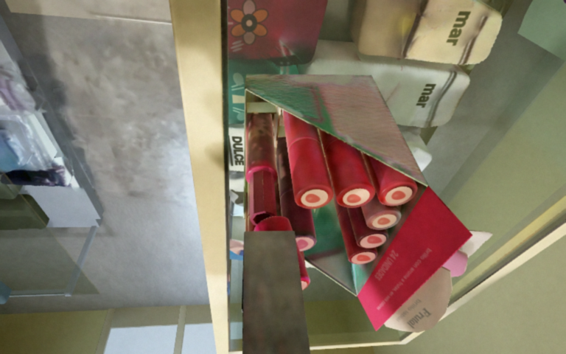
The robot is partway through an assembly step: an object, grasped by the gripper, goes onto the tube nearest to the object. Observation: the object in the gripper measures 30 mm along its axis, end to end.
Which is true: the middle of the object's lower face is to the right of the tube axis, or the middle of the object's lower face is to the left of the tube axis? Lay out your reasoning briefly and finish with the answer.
Leading end at (271, 226), tube at (263, 219)
Gap along the axis ≈ 4.6 mm
Pushed straight on, it lands at (271, 218)
Its miss has a component of 7.6 px right
Scale that way ≈ 2.12 px/mm
Offset = 7.6 / 2.12 = 3.6 mm
So: right
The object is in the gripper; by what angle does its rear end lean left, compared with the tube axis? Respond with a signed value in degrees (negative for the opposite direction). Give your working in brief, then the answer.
Leading end at (271, 226)
10 mm back along its center line: (277, 245)
If it were straight, that would be at (273, 245)
The difference has a component of 4.4 px right
At about 2.27 px/mm, that's 4.4 / 2.27 = 1.9 mm
Its rear end leans asin(1.9 / 10) = 11° that way, so its leading end points left
So: -11
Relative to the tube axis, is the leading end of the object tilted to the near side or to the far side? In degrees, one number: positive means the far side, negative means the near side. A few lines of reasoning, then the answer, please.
Leading end at (271, 226)
10 mm back along its center line: (277, 245)
If it were straight, that would be at (273, 245)
The difference has a component of 0.4 px to the far side
At about 1.17 px/mm, that's 0.4 / 1.17 = 0.3 mm
Its rear end leans asin(0.3 / 10) = 2° that way, so its leading end points to the near side
So: -2
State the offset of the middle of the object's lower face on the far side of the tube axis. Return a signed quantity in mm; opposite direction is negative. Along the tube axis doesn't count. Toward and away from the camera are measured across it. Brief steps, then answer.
Leading end at (271, 226), tube at (263, 219)
Gap along the axis ≈ 4.6 mm
Pushed straight on, it lands at (271, 218)
Its miss has a component of 0.8 px to the near side
Scale that way ≈ 1.22 px/mm
Offset = 0.8 / 1.22 = 0.7 mm
So: -0.7
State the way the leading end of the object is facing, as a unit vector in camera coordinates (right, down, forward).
[-0.27, -0.73, 0.63]
